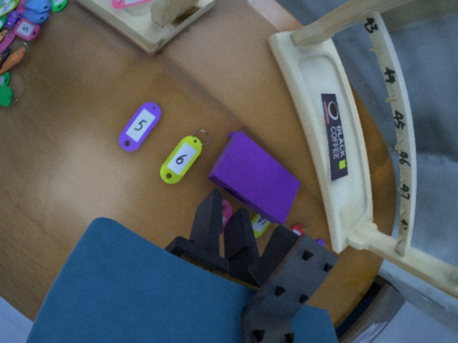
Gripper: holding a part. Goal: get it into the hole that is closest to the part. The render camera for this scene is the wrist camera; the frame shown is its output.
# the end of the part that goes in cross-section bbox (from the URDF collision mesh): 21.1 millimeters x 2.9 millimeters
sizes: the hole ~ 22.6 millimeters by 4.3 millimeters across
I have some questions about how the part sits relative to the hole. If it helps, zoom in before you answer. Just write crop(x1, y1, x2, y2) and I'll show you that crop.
crop(180, 170, 280, 270)
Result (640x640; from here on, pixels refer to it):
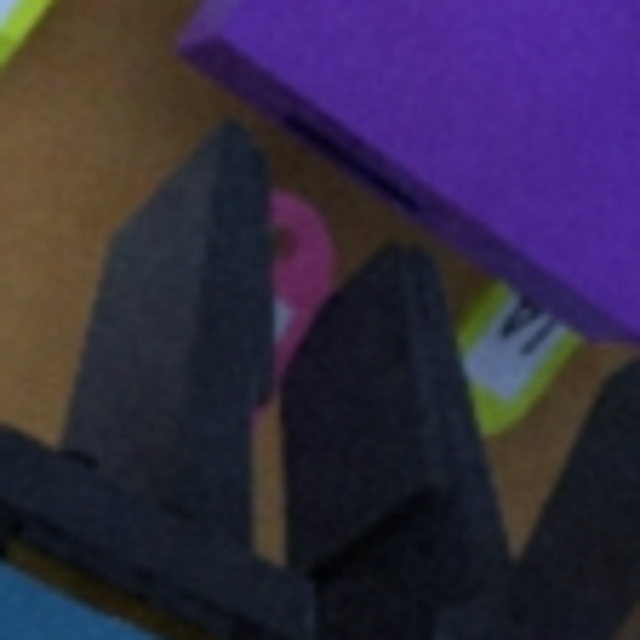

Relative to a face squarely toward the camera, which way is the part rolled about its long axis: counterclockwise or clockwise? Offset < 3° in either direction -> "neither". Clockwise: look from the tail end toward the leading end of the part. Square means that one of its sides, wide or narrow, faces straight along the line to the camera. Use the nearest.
Clockwise

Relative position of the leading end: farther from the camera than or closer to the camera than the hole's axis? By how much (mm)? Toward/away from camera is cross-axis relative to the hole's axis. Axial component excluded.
Can't tell exactly from this view: probably between 0 mm and 11 mm farther. I'd look again from closer, or from another side.

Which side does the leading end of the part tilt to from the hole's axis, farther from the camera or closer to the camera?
Closer

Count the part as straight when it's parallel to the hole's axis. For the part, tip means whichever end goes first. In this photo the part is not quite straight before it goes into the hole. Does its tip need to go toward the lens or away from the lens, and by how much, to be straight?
Away from the lens, 4°

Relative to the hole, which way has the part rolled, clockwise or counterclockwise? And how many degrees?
Clockwise, 12°

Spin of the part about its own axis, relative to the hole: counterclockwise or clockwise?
Clockwise

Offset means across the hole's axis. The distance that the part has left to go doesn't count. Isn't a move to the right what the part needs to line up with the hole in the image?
Yes

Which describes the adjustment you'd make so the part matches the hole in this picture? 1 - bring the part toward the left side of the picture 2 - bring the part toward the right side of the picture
2

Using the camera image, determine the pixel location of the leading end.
(299, 199)

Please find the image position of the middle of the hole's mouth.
(355, 165)

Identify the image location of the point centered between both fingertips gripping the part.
(274, 252)

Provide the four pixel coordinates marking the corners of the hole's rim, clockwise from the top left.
(277, 117), (293, 114), (430, 211), (413, 212)

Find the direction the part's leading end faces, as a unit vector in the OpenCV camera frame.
[0.48, -0.82, 0.31]

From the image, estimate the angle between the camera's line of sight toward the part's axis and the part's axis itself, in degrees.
80°

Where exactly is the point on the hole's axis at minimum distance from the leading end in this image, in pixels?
(331, 209)

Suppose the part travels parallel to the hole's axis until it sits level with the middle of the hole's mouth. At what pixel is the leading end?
(323, 156)
